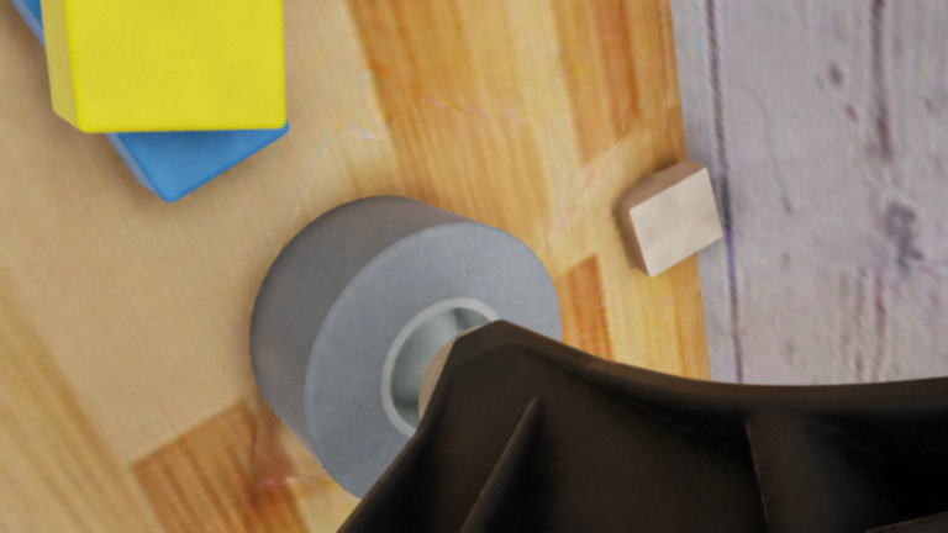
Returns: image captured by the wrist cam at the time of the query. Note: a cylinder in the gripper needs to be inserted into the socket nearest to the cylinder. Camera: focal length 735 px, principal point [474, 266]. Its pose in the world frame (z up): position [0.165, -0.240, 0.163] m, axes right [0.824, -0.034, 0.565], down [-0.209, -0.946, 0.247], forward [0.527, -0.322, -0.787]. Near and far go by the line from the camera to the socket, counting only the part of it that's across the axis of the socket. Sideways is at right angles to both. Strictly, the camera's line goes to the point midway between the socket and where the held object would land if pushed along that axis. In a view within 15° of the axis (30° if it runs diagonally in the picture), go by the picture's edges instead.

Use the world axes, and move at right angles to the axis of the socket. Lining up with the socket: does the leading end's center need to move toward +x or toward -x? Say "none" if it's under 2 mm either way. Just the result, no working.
+x
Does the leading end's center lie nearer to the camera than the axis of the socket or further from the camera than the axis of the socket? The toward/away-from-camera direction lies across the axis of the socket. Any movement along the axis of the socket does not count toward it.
Nearer
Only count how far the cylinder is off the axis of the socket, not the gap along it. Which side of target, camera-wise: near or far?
Near.
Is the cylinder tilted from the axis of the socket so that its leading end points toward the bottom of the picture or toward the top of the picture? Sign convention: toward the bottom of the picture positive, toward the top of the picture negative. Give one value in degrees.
+1
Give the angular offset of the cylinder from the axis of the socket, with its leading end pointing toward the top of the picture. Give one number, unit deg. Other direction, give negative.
-1
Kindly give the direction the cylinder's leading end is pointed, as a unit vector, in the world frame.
[0.09, -0.12, -0.99]
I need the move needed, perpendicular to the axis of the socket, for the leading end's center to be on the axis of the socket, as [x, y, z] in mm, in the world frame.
[4.5, -4.4, 0.0]
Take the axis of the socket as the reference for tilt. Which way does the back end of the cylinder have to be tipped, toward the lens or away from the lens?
Away from the lens
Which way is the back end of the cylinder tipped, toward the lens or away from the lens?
Toward the lens
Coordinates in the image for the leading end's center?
[482, 392]
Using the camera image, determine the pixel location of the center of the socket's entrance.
[448, 370]
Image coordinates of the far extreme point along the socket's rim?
[488, 397]
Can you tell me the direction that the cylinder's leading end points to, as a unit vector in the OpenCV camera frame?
[-0.48, -0.15, 0.87]
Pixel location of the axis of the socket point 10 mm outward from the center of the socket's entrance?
[471, 385]
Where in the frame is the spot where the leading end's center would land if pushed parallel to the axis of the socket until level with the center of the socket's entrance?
[432, 359]
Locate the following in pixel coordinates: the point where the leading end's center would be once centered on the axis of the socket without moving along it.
[499, 404]
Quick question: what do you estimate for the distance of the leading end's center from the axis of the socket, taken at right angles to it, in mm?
6 mm
